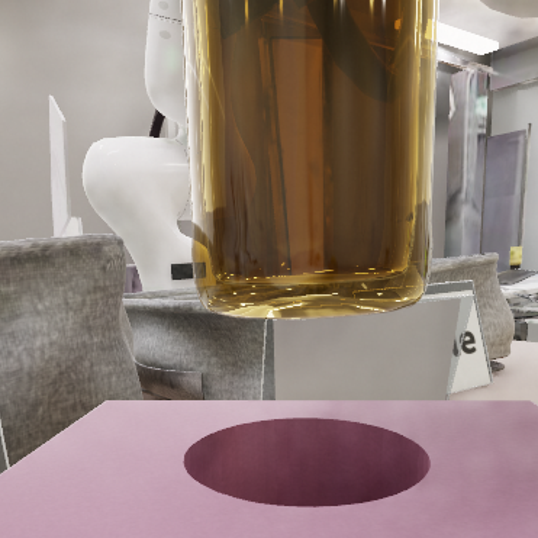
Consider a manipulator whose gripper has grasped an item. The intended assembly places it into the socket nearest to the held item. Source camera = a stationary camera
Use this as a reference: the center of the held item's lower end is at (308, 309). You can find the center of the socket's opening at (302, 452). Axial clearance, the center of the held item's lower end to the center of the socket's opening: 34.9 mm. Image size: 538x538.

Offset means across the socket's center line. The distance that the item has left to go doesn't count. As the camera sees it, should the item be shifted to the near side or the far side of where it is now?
the near side
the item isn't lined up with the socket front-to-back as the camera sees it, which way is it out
back, away from the camera
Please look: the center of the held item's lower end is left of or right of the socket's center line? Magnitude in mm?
Right, 1.9 mm
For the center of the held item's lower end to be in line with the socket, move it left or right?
Left
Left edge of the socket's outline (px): (185, 452)
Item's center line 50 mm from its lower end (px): (306, 77)
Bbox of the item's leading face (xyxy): [205, 300, 417, 321]
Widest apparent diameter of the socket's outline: 247 px
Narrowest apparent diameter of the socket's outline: 89 px
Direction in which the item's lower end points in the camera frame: [0.04, 0.98, 0.20]
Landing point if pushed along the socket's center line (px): (310, 450)
